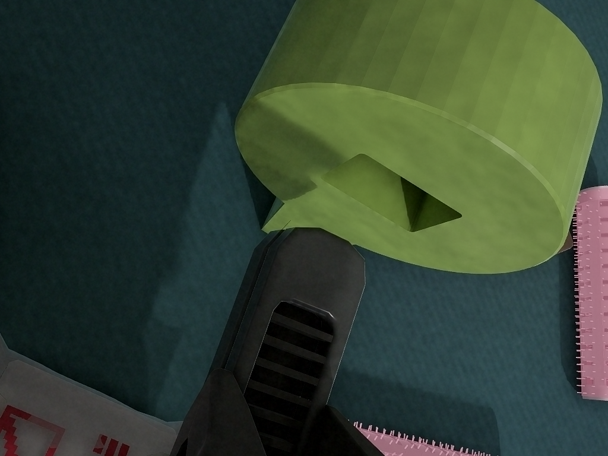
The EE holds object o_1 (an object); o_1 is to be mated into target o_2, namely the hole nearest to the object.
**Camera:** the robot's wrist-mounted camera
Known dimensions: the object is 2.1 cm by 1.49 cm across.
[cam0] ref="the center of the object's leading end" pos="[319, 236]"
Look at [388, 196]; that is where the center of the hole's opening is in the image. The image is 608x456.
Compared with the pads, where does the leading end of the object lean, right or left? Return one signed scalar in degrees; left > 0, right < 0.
-0.3
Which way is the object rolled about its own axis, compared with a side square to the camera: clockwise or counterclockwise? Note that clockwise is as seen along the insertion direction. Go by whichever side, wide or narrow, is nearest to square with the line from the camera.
Clockwise
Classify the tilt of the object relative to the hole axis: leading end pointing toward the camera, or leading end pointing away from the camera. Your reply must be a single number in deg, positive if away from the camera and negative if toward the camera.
-6.7
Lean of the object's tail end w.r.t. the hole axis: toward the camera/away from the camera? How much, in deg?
Away, 6.7°
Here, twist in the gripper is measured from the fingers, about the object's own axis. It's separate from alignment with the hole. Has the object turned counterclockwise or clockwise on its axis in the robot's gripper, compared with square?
Clockwise
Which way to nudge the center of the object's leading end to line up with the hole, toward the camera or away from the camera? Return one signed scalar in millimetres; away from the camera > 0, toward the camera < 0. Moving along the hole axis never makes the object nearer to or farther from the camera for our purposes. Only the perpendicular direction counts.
-2.0
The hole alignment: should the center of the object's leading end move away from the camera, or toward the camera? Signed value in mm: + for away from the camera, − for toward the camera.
-2.0
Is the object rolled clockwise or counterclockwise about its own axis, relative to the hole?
Clockwise
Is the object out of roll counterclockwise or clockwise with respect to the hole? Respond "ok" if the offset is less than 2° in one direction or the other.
Clockwise
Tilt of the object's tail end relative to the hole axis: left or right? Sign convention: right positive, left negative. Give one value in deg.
3.5
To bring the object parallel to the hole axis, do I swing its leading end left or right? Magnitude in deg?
Right, 3.5°
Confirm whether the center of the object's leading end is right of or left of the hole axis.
Left
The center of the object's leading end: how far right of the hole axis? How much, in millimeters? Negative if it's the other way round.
-10.6
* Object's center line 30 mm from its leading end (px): [272, 372]
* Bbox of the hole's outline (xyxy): [318, 152, 464, 232]
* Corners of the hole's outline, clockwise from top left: [318, 177], [362, 152], [464, 216], [411, 232]
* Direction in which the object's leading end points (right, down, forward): [0.33, -0.92, 0.23]
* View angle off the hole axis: 64.8°
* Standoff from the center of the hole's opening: 13.8 mm
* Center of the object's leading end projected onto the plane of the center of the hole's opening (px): [342, 181]
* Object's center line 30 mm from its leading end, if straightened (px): [263, 367]
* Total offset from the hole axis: 10.7 mm
